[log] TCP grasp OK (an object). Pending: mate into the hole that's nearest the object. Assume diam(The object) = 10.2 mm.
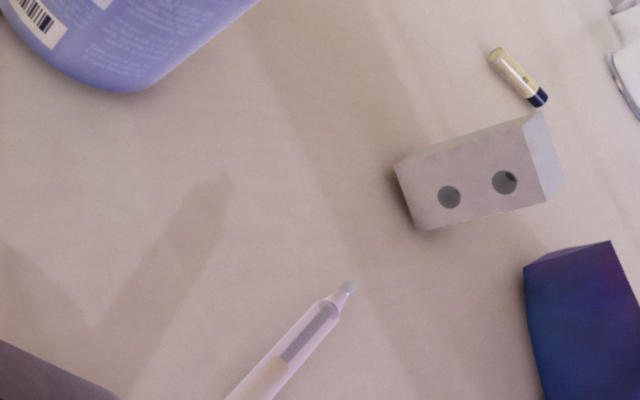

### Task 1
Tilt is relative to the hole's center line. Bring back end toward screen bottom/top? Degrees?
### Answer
Toward screen top, 12°
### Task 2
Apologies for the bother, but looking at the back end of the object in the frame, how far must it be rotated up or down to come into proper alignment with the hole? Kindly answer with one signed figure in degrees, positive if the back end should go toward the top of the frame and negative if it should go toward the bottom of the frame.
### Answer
+12°
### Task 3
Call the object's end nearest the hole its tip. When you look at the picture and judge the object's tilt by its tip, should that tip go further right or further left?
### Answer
The tip should go further left.
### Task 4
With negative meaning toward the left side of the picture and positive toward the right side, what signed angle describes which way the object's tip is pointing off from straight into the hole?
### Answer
+3°
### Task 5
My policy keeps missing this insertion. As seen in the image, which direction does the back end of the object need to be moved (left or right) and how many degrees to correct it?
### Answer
Right, 3 degrees
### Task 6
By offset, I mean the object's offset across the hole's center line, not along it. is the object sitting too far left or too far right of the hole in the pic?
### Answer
too far right
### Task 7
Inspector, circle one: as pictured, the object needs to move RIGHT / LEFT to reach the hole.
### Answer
Left
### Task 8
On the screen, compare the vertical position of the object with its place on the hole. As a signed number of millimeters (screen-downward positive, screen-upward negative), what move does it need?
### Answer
+2 mm
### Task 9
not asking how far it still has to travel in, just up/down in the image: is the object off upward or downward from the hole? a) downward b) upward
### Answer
b
